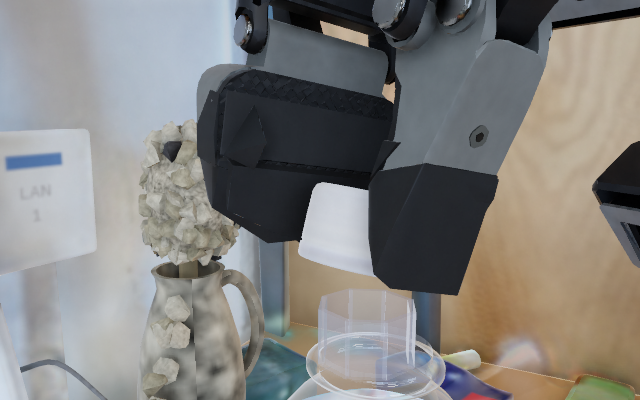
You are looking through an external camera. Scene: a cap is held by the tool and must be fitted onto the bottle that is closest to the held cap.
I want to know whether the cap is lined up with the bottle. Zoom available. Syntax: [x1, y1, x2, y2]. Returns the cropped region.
[290, 170, 480, 360]
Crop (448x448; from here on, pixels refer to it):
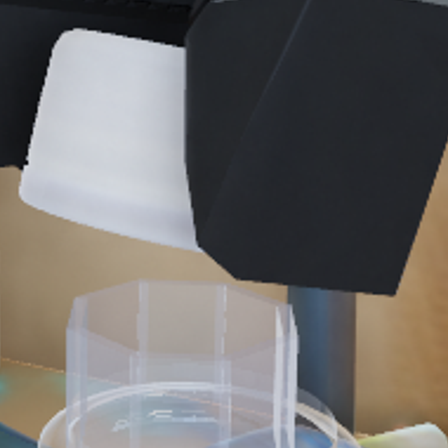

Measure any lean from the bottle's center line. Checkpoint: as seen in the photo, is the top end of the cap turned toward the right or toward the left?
right

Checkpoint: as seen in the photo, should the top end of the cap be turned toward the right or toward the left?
left

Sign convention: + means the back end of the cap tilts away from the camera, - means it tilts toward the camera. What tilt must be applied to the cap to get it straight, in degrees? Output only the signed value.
-10

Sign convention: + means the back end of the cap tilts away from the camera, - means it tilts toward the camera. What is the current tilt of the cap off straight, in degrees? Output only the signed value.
+10

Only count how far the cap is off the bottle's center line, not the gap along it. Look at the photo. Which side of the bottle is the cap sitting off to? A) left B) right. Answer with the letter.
A

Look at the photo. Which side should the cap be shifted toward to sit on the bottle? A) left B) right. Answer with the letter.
B

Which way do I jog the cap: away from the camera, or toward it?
away

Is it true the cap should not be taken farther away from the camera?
No

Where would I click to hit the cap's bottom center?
[164, 226]

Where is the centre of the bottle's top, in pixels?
[181, 316]

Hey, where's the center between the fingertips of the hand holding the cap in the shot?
[157, 236]

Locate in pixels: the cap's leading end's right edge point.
[312, 259]

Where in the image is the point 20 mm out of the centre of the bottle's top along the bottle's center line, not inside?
[185, 125]

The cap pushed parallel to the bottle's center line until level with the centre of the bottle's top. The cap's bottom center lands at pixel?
[162, 321]
